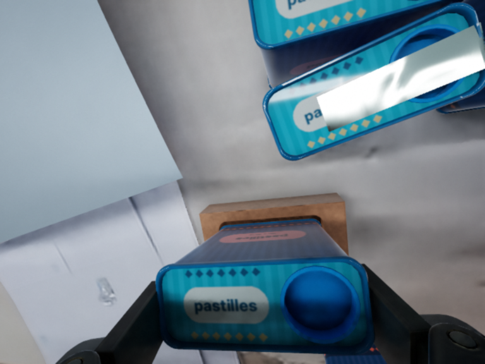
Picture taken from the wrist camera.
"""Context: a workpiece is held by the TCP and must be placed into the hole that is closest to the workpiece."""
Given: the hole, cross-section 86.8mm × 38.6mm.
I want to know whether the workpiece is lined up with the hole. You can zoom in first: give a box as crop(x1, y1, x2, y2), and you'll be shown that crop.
crop(150, 134, 380, 364)
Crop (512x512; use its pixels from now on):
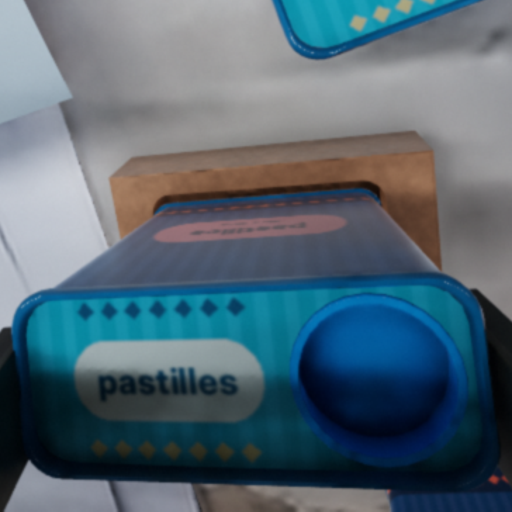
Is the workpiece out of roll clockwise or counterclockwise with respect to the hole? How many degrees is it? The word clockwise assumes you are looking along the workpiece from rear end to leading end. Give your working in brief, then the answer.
Across its leading end, its midline runs from [157, 248] to [384, 234]
Matched to the hole, that would run from [157, 248] to [384, 235]
So it's rolled about 0°
Answer: 0°
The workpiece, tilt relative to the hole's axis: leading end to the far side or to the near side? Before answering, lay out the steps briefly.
If it were straight, the workpiece would be seen about 28° from end-on
It's seen about 15° from end-on
Its rear end leans 28 - 15 = 13° to the near side, so its leading end points to the far side
Answer: Far side
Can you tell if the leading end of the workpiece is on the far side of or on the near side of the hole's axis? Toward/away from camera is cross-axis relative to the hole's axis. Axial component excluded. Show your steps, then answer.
Leading end at [266, 242], hole at [267, 236]
Gap along the axis ≈ 6.2 mm
Pushed straight in, it lands at [267, 234]
Its miss has a component of 2.1 px to the near side
Scale that way ≈ 2.45 px/mm
Offset = 2.1 / 2.45 = 0.9 mm
Answer: Near side
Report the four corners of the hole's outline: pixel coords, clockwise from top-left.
[149, 196], [384, 178], [393, 279], [165, 286]
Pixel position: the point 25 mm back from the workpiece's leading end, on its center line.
[260, 263]
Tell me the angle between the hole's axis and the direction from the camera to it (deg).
27
